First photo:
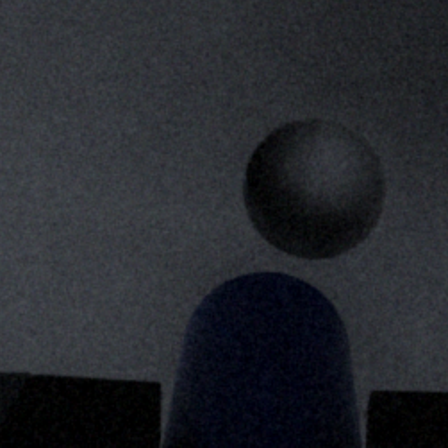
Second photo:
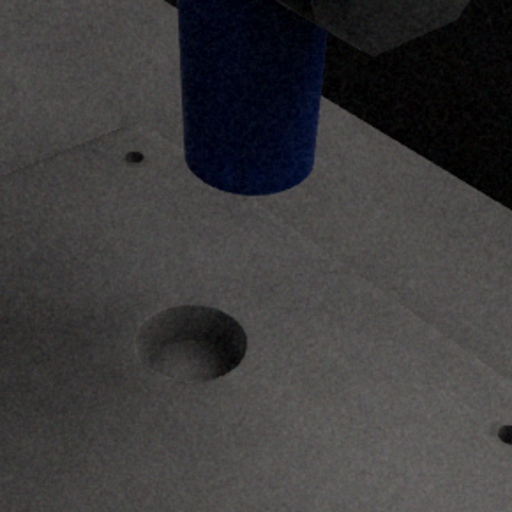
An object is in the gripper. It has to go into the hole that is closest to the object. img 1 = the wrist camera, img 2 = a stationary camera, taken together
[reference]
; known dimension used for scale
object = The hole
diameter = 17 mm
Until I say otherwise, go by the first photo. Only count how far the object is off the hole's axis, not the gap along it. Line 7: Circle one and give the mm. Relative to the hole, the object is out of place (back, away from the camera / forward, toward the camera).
Back, away from the camera, 5.9 mm
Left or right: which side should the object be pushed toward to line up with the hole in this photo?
right
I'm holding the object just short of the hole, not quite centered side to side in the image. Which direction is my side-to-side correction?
Rightward.
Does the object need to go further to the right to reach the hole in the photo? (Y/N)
Y
